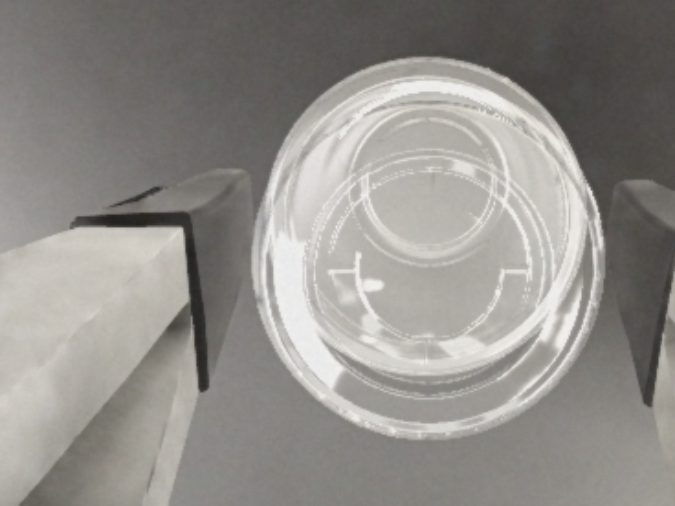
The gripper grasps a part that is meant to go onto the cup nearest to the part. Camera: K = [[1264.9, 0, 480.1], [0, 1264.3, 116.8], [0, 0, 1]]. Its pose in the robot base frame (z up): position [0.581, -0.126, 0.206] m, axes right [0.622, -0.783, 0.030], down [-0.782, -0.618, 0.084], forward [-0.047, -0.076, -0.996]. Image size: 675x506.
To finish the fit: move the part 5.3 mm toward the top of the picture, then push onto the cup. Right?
Yes. It's already straight, so go ahead.

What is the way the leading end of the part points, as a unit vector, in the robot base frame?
[-0.01, -0.01, -1.00]

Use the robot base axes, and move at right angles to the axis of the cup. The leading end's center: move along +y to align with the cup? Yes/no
yes

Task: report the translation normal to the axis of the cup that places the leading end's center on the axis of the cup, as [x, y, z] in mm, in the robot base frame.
[3.9, 3.6, 0.0]

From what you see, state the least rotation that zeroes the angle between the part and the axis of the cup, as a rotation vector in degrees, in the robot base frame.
[1, -1, 0]

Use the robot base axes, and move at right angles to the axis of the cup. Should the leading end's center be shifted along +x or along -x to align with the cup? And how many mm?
3.9 mm +x

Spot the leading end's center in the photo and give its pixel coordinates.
(429, 261)

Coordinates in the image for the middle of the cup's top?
(426, 219)

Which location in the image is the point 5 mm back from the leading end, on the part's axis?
(428, 268)

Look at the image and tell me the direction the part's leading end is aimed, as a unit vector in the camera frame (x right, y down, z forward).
[-0.03, -0.07, 1.00]

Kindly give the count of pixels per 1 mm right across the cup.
7.4

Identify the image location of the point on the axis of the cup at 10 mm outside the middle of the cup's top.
(425, 232)

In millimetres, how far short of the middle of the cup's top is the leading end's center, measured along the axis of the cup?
Hard to tell when looking along the axis: probably 0 to 13 mm. A look from the side would help.

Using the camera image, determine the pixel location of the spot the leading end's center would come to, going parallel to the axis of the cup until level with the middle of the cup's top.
(429, 257)
